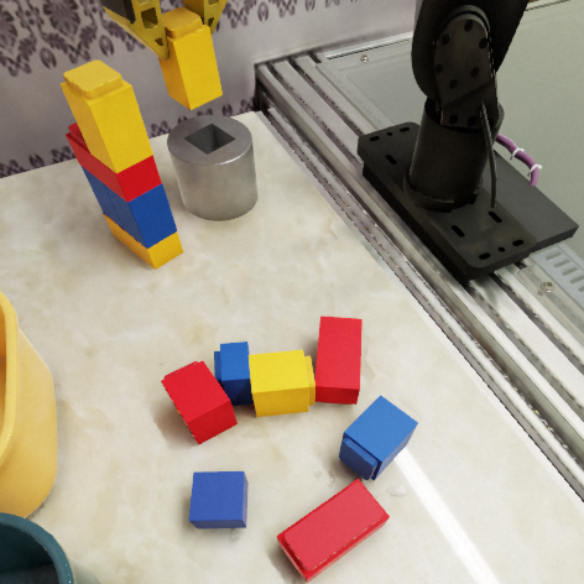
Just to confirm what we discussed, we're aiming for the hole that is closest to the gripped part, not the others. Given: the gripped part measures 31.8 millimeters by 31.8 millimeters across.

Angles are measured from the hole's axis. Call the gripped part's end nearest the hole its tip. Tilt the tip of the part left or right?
Left
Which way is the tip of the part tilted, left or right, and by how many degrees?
Right, 3.1 degrees
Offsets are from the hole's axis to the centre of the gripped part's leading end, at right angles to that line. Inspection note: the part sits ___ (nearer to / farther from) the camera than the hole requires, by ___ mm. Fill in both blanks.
Farther from, 10.1 mm
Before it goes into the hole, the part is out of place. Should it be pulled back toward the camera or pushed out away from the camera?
Pulled back
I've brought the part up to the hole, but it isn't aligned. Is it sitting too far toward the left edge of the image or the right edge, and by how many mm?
The left edge, 4.4 mm
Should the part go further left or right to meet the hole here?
right
